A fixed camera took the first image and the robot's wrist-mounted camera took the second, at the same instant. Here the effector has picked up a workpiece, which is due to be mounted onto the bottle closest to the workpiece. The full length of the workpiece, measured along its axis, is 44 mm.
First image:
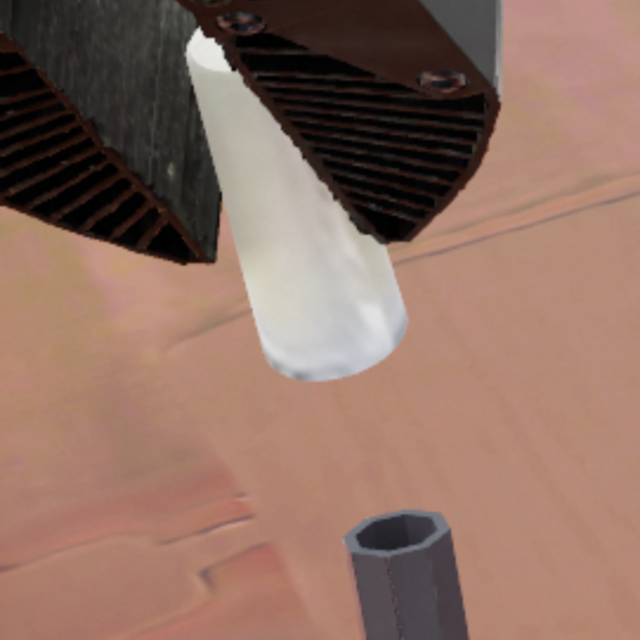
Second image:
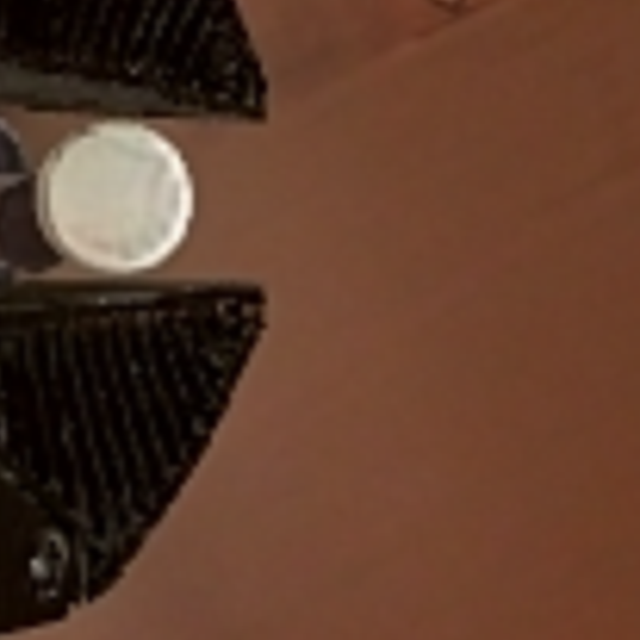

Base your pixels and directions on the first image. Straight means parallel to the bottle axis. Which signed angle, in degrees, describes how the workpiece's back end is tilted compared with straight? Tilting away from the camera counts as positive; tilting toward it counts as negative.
-14°
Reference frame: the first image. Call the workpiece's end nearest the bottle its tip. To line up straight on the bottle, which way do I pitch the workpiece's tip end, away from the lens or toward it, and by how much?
Toward the lens, 14°
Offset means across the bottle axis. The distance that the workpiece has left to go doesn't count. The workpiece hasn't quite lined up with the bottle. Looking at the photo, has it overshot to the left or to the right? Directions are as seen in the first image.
It has overshot to the left.
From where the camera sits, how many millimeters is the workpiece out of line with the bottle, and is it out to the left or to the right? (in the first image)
3.0 mm, to the left
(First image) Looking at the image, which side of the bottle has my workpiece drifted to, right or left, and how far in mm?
Left, 3.0 mm
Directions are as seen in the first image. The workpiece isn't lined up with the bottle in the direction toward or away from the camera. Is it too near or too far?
Too far
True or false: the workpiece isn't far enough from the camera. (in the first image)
False
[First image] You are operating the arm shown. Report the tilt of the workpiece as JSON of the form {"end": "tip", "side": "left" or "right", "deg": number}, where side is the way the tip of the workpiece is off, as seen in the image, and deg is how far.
{"end": "tip", "side": "right", "deg": 5}
